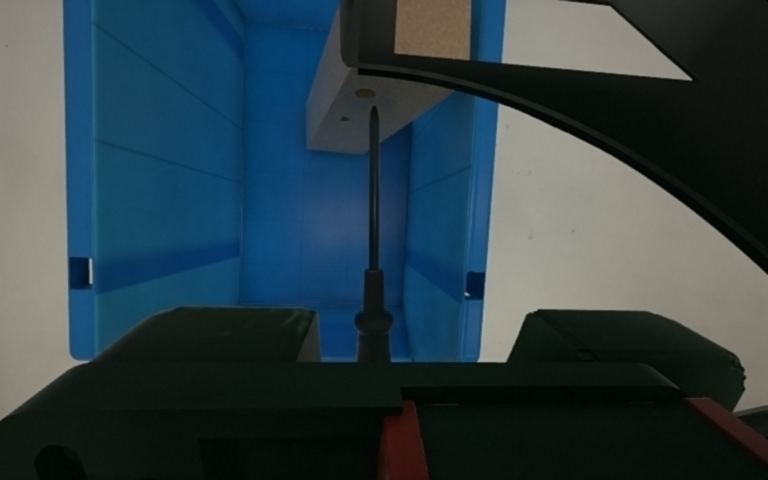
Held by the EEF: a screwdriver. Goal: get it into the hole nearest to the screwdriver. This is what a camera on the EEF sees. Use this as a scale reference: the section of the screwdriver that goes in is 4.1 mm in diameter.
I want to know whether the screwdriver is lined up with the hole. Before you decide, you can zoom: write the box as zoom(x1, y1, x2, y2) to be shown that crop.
zoom(320, 80, 420, 180)
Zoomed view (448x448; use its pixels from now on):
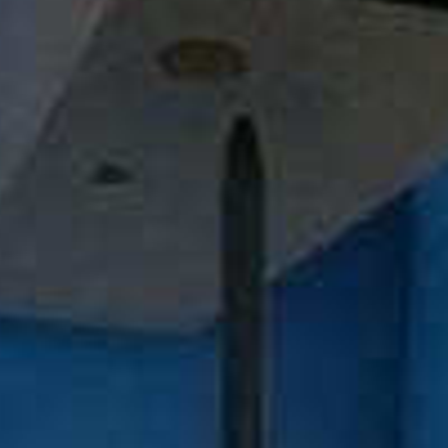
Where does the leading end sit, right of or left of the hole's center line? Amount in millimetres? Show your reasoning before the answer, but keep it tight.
Leading end at (243, 116), hole at (203, 61)
Gap along the axis ≈ 3.9 mm
Pushed straight in, it lands at (243, 70)
Its miss has a component of 40.6 px right
Scale that way ≈ 11.67 px/mm
Offset = 40.6 / 11.67 = 3.5 mm
Answer: right, 3.5 mm
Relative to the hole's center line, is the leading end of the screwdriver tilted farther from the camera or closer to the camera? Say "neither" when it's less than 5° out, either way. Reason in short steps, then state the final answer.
If it were straight, the screwdriver would be seen about 69° from end-on
It's seen about 69° from end-on
Its back end leans 69 - 69 = 0°
Answer: neither
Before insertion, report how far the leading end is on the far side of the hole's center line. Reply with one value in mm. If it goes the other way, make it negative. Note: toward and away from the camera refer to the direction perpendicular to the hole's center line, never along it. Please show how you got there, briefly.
Leading end at (243, 116), hole at (203, 61)
Gap along the axis ≈ 3.9 mm
Pushed straight in, it lands at (243, 70)
Its miss has a component of 7.7 px farther from the camera
Scale that way ≈ 5.13 px/mm
Offset = 7.7 / 5.13 = 1.5 mm
Answer: 1.5
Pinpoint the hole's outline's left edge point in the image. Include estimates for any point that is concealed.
(153, 59)
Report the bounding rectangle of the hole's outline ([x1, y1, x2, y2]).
[154, 38, 251, 81]
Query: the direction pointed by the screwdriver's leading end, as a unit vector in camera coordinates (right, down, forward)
[0.00, -1.00, -0.08]
